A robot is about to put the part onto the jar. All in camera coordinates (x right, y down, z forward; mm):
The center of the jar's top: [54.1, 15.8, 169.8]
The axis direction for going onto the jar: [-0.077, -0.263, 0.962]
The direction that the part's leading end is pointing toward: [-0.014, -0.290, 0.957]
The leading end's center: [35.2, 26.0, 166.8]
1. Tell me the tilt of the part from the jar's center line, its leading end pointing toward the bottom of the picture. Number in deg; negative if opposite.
-2
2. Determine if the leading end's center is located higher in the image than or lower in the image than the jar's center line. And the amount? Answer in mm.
Lower, 9.0 mm
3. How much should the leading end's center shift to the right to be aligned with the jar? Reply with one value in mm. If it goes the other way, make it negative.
19.2
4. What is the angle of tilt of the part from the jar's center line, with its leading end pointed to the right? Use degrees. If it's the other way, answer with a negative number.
4
